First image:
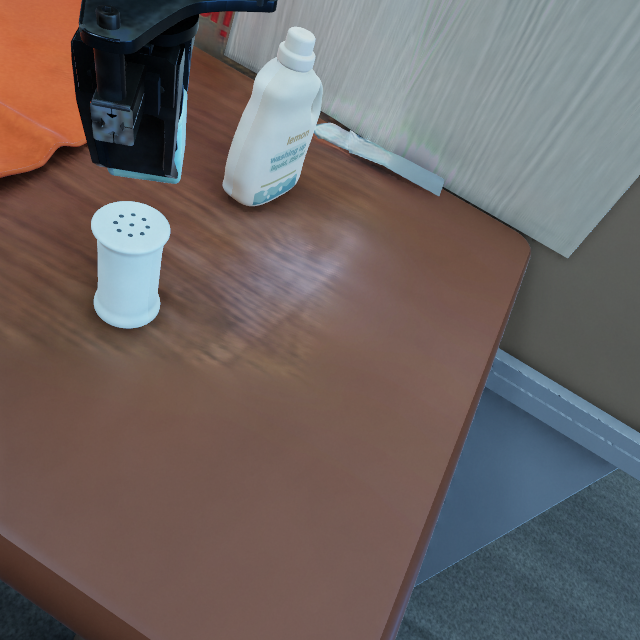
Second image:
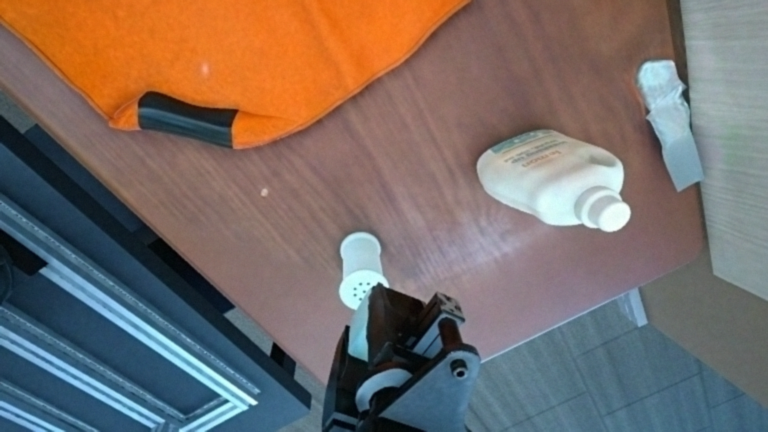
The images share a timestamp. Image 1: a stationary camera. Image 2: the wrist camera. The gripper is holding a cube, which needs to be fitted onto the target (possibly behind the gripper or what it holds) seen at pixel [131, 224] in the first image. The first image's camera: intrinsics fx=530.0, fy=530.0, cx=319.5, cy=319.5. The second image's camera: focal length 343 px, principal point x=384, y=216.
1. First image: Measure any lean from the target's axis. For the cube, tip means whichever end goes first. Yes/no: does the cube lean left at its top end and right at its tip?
yes
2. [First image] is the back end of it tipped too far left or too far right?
left
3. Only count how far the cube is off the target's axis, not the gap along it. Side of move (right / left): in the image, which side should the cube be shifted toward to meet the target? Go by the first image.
Left
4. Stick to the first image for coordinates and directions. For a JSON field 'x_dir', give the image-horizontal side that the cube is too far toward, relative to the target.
right
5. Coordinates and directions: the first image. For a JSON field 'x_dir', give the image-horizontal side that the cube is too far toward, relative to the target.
right
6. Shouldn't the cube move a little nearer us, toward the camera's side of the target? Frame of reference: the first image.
Yes
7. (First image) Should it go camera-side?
Yes.
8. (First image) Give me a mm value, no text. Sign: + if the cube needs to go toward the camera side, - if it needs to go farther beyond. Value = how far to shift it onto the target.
8.5
